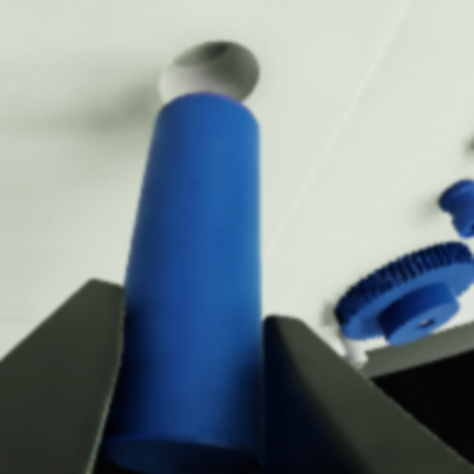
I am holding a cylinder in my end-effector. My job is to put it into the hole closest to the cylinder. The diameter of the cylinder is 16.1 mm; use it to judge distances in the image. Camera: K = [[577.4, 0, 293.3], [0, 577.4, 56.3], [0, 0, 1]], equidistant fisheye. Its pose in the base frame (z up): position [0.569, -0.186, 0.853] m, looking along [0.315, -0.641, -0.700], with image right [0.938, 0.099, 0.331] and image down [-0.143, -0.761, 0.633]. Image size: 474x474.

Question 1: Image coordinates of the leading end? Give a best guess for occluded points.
[207, 131]
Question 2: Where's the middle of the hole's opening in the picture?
[210, 81]
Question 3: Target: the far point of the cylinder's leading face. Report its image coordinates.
[218, 168]
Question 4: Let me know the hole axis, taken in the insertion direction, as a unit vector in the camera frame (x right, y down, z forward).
[-0.33, -0.63, 0.70]
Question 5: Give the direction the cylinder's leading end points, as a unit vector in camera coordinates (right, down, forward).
[-0.05, -0.57, 0.82]
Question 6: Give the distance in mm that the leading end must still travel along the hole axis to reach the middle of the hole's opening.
11.3 mm
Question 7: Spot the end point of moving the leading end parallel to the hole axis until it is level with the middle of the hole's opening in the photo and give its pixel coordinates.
[191, 82]
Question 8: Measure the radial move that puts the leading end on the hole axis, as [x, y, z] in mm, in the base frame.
[3.2, -0.6, 0.0]
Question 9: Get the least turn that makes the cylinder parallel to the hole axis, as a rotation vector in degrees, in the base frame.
[6, 17, 0]
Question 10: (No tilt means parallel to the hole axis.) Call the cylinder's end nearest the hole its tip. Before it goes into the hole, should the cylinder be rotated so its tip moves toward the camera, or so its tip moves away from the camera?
It should be rotated so its tip moves toward the camera.
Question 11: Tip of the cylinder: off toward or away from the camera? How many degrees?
Away, 10°
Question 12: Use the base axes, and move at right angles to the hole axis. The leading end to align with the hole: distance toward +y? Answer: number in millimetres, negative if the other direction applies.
-0.6
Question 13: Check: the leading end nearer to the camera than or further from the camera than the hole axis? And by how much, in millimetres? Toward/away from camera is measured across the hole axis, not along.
Nearer, 1.3 mm
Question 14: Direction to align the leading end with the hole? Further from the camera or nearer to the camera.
Further
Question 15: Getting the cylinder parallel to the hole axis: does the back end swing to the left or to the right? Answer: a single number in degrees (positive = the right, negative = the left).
16
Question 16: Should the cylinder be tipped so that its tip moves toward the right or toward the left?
Its tip should move toward the left.
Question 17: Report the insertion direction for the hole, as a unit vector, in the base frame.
[0.00, 0.00, -1.00]
